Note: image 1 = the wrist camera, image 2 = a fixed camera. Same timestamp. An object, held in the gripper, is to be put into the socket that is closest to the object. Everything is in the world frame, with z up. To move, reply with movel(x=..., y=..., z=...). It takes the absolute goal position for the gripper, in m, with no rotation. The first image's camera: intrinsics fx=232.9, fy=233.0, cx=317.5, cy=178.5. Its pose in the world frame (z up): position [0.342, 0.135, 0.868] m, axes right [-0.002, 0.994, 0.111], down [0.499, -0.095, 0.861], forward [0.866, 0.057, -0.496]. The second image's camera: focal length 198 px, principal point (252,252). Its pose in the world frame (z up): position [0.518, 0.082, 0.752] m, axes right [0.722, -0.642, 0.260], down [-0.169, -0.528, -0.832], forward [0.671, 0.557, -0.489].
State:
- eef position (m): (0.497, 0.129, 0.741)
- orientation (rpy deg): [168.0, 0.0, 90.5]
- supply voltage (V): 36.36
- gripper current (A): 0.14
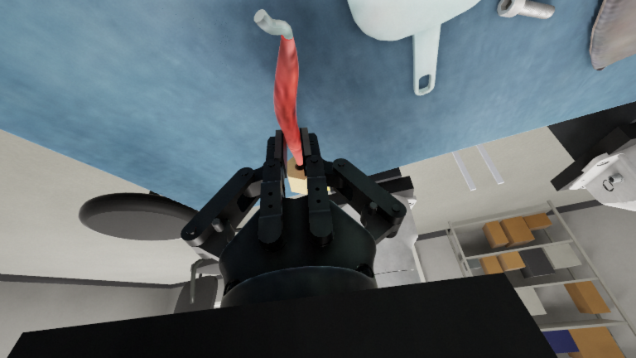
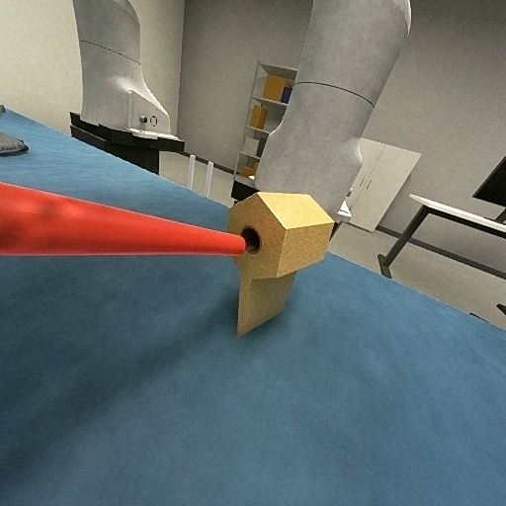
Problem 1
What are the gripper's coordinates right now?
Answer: (0.497, 0.129, 0.741)

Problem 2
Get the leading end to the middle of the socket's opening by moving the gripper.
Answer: movel(x=0.503, y=0.129, z=0.743)

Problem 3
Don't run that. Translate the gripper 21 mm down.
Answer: movel(x=0.497, y=0.129, z=0.720)
